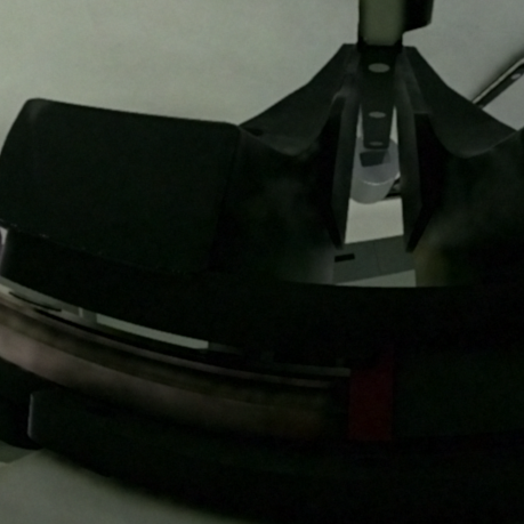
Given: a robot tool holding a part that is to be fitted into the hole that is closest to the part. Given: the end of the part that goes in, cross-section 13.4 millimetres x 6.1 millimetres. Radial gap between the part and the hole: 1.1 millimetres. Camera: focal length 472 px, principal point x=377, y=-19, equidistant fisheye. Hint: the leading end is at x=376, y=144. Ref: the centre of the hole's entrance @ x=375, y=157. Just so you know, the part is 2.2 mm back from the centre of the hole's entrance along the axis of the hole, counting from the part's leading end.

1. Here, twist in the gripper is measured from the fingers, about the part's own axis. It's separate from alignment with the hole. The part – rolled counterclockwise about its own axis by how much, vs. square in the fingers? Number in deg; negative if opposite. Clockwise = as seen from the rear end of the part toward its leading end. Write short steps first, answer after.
Across its leading end, its midline runs from x=367, y=144 to x=384, y=145
Square in the fingers, that would run from x=367, y=144 to x=384, y=145
So it's rolled about 0°
Answer: 0
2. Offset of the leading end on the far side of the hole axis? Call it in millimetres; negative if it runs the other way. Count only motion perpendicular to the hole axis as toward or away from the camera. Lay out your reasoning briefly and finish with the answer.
Leading end at x=376, y=144, hole at x=375, y=157
Gap along the axis ≈ 2.2 mm
Pushed straight in, it lands at x=375, y=146
Its miss has a component of 11.0 px away from the camera
Scale that way ≈ 1.8 px/mm
Offset = 11.0 / 1.8 = 6.1 mm
Answer: 6.1
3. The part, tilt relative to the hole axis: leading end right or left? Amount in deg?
4° right
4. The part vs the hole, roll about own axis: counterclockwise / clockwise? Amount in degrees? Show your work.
Across its leading end, its midline runs from x=367, y=144 to x=384, y=145
Matched to the hole, that would run from x=368, y=146 to x=384, y=143
So it's rolled about 14° clockwise
Answer: 14° clockwise
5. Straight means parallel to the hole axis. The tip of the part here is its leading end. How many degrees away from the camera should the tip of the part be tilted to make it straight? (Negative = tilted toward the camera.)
-8°
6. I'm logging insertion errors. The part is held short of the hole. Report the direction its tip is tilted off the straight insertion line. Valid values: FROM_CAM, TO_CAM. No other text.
FROM_CAM
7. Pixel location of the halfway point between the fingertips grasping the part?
x=380, y=40
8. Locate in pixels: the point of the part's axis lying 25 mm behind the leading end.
x=376, y=131
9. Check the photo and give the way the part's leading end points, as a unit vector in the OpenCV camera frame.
[-0.02, 0.56, 0.83]
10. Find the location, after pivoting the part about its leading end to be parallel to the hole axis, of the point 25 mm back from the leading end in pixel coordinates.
x=382, y=126
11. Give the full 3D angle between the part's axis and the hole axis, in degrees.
9
